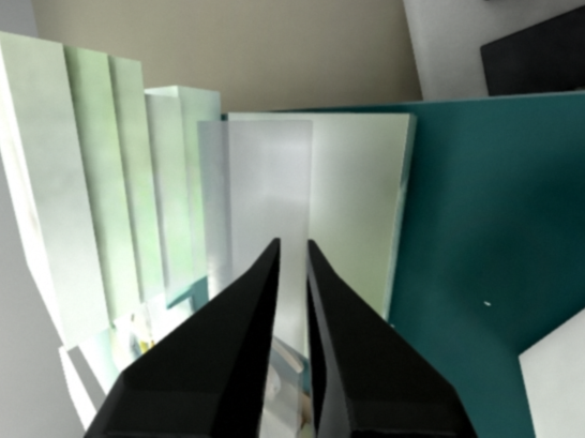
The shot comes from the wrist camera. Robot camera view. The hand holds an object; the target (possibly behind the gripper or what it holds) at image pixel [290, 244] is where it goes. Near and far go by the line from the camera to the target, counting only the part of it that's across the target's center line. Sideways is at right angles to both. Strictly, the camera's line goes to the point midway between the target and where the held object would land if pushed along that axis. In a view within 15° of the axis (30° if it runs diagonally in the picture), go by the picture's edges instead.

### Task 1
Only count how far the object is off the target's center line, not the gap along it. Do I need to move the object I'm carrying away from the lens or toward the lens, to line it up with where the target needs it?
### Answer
I need to move it toward the lens.

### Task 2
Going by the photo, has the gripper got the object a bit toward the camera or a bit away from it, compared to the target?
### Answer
A bit away from the camera, 14.4 mm.

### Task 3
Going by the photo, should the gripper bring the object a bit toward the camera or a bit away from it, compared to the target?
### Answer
A bit toward the camera, 14.4 mm.

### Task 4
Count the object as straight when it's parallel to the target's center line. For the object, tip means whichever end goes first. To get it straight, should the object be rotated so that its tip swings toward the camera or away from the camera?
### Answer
Away from the camera

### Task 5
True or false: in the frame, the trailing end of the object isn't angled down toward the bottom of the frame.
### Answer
True

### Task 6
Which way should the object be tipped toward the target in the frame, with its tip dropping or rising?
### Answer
rising

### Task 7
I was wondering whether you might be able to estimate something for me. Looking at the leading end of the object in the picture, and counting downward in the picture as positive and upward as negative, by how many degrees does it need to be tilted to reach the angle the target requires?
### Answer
-13°
